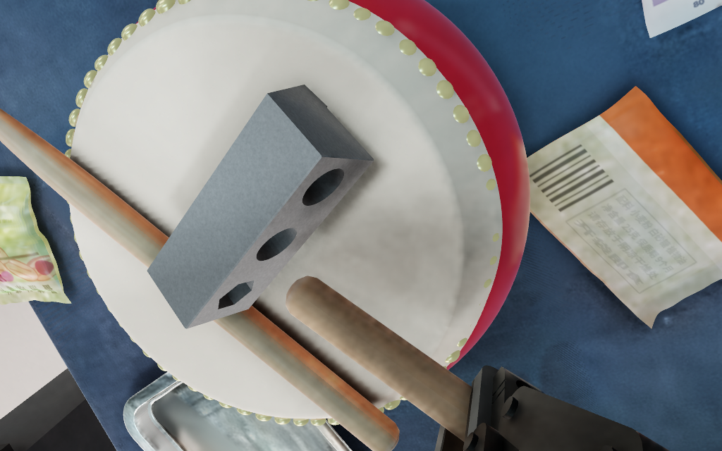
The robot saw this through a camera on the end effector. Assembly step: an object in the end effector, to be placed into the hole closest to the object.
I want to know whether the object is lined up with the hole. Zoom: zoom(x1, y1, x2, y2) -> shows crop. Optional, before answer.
zoom(180, 120, 440, 380)
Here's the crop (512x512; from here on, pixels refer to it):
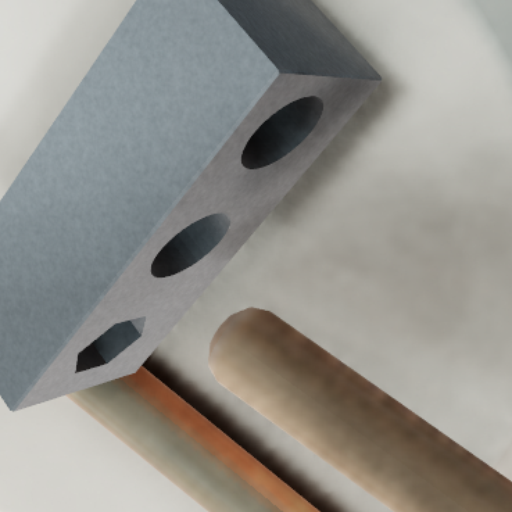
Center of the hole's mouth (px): (191, 245)
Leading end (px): (223, 331)
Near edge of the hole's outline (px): (180, 231)
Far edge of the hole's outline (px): (201, 259)
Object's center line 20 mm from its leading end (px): (312, 395)
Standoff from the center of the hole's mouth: 15.7 mm
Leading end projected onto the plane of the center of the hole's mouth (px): (173, 266)

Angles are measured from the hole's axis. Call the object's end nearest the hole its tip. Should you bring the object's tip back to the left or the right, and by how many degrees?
The right, 15.9°

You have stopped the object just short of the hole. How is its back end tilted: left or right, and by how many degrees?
Right, 15.9°

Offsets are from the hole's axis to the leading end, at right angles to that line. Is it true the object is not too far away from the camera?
No

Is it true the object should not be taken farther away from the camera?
Yes

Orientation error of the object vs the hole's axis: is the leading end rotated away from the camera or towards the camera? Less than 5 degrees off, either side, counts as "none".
none

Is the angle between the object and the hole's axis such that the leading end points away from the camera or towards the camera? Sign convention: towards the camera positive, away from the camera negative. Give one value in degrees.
-0.3
